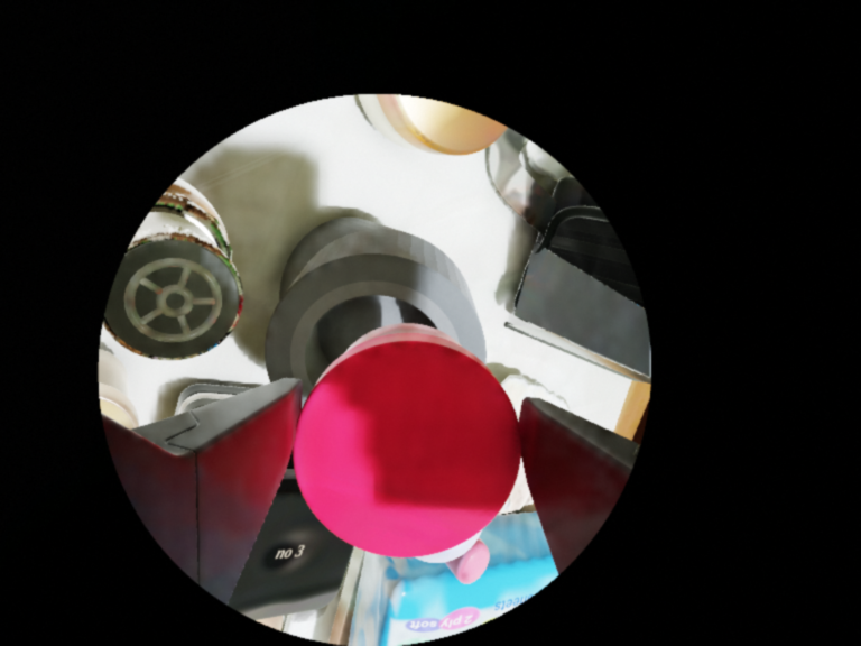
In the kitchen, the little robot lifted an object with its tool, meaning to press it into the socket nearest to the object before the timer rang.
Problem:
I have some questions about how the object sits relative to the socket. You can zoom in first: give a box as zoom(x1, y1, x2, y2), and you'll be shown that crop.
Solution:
zoom(210, 210, 570, 570)
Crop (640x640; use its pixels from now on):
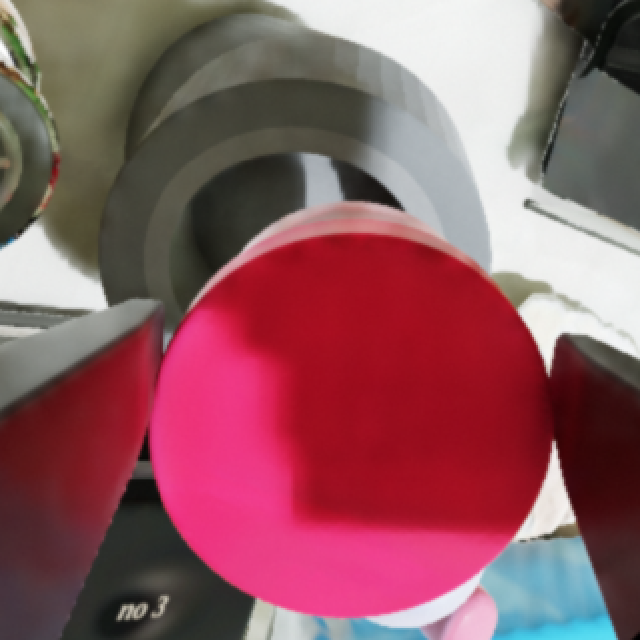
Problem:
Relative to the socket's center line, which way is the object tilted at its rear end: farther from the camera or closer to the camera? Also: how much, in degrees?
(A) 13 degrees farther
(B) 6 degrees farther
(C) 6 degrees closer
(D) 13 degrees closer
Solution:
D
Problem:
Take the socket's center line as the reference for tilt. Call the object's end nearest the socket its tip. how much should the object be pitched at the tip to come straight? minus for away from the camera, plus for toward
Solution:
+13°
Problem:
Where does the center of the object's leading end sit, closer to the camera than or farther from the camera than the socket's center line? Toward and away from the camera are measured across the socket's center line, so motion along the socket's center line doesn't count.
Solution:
closer
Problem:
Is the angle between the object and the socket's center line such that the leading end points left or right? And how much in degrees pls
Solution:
0 degrees
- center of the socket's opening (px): (296, 271)
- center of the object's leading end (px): (349, 333)
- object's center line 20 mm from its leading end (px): (351, 372)
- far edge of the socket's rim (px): (288, 377)
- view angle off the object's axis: 18 degrees
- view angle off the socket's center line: 27 degrees
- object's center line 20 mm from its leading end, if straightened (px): (347, 397)
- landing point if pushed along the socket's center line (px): (351, 266)
